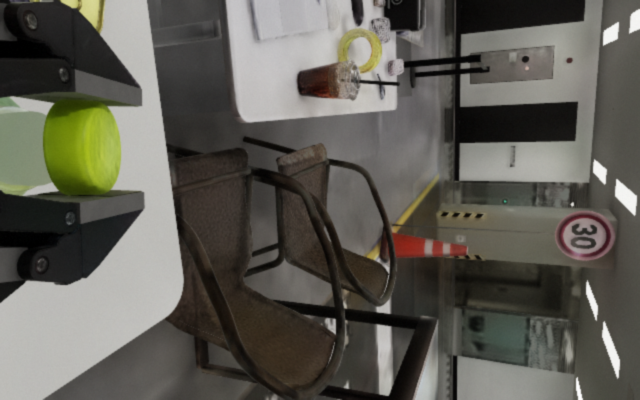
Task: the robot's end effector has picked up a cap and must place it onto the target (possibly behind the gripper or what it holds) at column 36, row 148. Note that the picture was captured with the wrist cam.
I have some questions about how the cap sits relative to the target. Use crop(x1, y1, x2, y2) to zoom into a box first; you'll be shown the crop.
crop(0, 60, 180, 240)
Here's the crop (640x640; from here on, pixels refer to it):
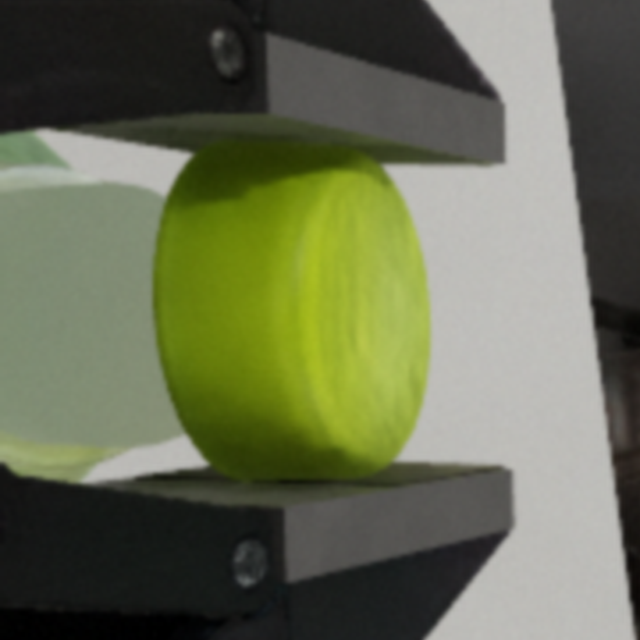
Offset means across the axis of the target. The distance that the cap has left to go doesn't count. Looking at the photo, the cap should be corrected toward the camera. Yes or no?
No
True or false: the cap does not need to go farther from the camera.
False
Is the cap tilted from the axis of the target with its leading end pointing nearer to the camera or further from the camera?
nearer
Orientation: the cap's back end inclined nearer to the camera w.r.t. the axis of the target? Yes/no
no
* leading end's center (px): (244,313)
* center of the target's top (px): (128,316)
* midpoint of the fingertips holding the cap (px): (381,316)
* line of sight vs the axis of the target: 35°
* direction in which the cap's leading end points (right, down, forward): [-1.00, 0.01, -0.08]
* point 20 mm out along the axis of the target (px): (273,313)
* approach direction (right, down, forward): [-0.92, -0.03, 0.38]
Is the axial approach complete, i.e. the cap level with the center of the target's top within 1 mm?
no
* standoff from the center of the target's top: 22 mm
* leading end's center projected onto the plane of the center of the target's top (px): (82,316)
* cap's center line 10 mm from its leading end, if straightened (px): (324,311)
